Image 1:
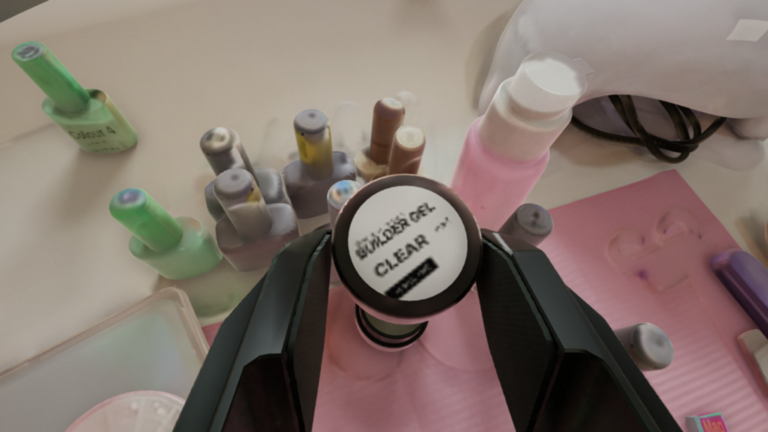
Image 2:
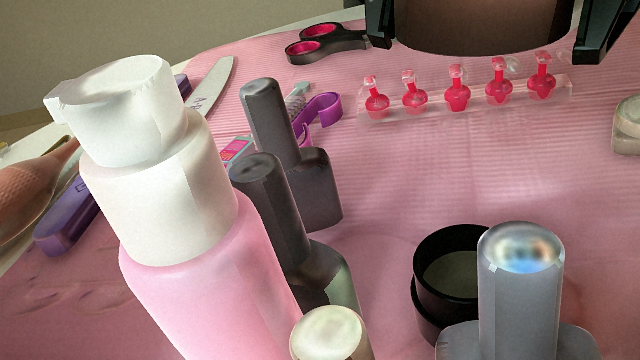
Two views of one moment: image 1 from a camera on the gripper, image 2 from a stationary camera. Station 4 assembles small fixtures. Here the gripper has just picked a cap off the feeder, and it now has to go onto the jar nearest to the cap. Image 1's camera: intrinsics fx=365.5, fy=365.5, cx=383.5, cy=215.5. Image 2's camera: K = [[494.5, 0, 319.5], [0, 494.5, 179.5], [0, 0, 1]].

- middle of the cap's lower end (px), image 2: (478,29)
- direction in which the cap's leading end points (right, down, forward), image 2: [0.12, 0.84, 0.53]
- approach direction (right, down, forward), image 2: [0.23, 0.79, 0.58]
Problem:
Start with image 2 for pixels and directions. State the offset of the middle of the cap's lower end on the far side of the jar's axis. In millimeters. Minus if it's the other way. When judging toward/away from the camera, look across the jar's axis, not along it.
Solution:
+2.4
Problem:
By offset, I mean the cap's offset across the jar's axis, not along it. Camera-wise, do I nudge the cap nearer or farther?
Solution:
nearer
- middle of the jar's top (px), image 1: (395,302)
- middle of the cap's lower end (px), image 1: (403,256)
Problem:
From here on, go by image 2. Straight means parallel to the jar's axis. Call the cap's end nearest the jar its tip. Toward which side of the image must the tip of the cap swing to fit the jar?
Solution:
Right
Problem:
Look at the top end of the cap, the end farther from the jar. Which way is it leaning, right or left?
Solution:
Right
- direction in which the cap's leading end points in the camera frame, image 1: [-0.03, 0.35, 0.94]
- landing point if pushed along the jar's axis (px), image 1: (383,311)
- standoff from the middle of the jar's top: 71.5 mm
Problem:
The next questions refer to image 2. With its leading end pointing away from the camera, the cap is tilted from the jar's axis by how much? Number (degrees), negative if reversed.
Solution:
-5
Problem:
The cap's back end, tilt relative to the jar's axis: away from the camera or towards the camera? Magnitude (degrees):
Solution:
away, 5°
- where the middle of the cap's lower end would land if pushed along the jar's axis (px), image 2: (488,253)
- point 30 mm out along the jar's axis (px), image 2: (459,183)
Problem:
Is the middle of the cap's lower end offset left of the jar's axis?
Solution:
no
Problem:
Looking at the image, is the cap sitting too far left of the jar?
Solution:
No
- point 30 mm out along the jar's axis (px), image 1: (403,283)
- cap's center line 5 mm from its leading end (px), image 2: (479,6)
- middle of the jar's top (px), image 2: (466,259)
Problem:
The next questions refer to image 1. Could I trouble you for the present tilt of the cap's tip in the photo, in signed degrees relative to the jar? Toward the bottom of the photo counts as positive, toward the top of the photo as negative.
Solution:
-7°
